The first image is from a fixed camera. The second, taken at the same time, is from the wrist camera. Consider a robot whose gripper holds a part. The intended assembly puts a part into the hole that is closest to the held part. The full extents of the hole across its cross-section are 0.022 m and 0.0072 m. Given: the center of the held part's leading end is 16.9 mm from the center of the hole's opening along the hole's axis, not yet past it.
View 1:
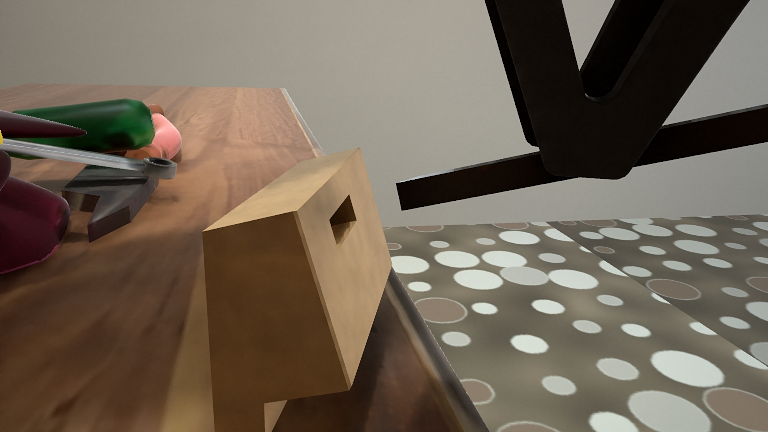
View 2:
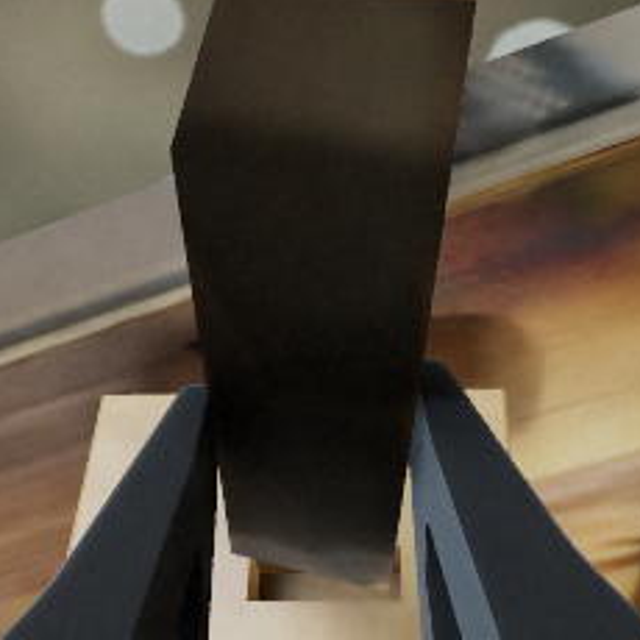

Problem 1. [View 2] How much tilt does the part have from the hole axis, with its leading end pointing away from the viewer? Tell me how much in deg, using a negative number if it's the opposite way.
+1.6
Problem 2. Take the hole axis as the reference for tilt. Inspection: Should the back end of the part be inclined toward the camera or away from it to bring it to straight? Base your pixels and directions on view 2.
The back end should be inclined 1.6° away from the camera.
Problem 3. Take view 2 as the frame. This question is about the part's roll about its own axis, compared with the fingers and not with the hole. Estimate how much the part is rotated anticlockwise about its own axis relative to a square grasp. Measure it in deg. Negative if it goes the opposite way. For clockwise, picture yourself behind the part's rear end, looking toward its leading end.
-13.2
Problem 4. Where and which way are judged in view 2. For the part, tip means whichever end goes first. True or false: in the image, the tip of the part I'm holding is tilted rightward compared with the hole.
False
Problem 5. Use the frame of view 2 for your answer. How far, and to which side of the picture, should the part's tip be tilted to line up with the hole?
5.4° to the right
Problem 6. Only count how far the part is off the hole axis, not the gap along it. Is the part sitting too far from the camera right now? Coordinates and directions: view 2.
No
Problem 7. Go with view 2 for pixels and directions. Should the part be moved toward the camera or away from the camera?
away from the camera
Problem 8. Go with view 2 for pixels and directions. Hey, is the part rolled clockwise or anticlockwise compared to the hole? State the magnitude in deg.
Clockwise, 10.4°
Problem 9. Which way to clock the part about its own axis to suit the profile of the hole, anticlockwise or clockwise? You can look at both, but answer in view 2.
Anticlockwise
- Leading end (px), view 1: [409, 192]
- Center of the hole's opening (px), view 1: [344, 220]
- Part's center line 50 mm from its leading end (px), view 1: [645, 145]
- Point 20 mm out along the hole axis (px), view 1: [426, 202]
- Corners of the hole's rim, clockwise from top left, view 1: [349, 194], [356, 220], [338, 250], [329, 219]
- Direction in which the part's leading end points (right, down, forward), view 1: [-0.94, 0.18, 0.30]
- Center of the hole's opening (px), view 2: [324, 572]
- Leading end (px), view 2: [314, 548]
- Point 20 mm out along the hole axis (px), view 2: [310, 512]
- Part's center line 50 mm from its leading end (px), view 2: [316, 342]
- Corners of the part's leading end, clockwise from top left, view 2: [244, 507], [396, 542], [388, 592], [231, 555]
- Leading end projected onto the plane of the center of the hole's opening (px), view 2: [325, 597]
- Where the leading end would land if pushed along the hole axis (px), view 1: [340, 207]
